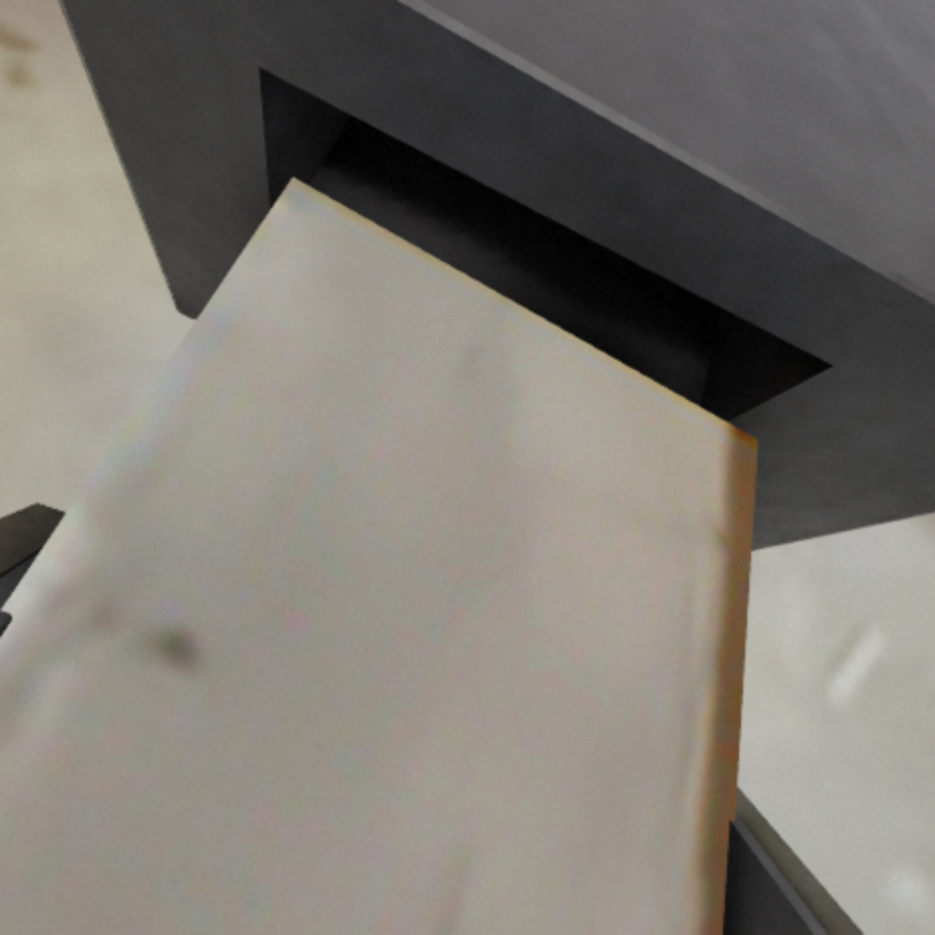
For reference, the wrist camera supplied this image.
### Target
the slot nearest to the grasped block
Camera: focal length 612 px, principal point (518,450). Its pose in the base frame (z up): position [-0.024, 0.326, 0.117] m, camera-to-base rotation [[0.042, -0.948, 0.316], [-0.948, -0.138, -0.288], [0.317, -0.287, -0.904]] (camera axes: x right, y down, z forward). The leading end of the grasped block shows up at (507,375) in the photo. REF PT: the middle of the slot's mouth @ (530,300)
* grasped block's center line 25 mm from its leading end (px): (457,532)
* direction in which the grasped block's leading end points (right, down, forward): [0.24, -0.84, 0.49]
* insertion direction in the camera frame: [0.30, -0.87, 0.38]
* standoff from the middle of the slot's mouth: 4.7 mm
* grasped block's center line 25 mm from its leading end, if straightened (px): (448,536)
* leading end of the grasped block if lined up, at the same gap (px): (519,329)
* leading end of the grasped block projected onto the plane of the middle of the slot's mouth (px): (517,349)
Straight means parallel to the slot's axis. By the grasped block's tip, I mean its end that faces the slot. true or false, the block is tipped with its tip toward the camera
false
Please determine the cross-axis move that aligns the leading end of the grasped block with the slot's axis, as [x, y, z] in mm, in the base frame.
[0.6, 2.3, 12.0]
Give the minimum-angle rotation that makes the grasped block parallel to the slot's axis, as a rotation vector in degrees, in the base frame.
[-2, -7, -1]
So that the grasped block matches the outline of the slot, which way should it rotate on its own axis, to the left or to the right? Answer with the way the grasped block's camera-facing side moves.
left
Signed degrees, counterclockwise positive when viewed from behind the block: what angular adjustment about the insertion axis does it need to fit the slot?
+6
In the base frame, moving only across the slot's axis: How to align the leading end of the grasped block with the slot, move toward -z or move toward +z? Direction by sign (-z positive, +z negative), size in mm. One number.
-12.0
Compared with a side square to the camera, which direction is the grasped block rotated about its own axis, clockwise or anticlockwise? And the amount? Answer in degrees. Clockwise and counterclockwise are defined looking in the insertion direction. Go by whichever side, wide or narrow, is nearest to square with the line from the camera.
16° clockwise
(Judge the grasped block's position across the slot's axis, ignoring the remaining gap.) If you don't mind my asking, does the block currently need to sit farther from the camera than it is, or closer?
closer
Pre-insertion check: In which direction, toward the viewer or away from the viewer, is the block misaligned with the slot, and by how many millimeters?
Away from the viewer, 12.2 mm
